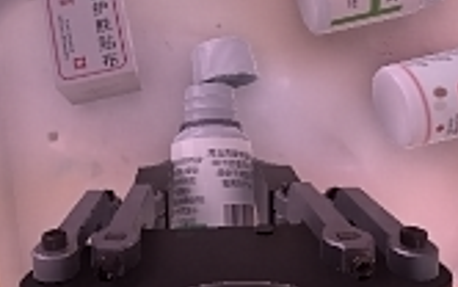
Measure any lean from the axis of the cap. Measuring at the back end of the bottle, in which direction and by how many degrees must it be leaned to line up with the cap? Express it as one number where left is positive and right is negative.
-7°
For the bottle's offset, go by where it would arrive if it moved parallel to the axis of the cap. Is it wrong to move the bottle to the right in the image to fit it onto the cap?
No
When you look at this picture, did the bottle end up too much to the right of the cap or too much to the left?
left
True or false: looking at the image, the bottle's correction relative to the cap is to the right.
True
